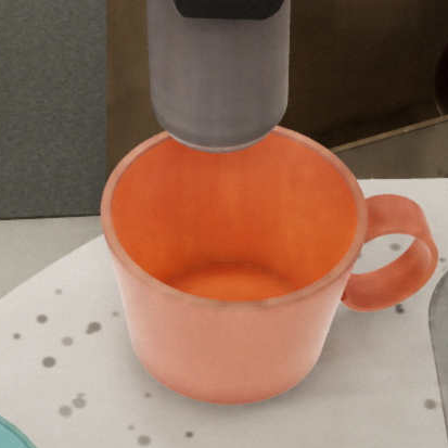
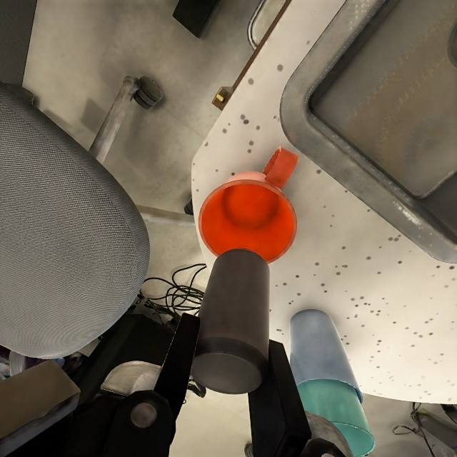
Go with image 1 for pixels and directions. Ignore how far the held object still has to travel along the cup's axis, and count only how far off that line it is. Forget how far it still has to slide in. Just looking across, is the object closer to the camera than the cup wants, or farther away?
closer
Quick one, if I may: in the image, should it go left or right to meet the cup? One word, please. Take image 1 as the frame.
right
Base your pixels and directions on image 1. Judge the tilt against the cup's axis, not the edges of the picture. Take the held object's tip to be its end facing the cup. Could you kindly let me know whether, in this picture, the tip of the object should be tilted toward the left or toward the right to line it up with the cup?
The tip should be tilted toward the left.
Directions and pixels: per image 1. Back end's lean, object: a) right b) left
b
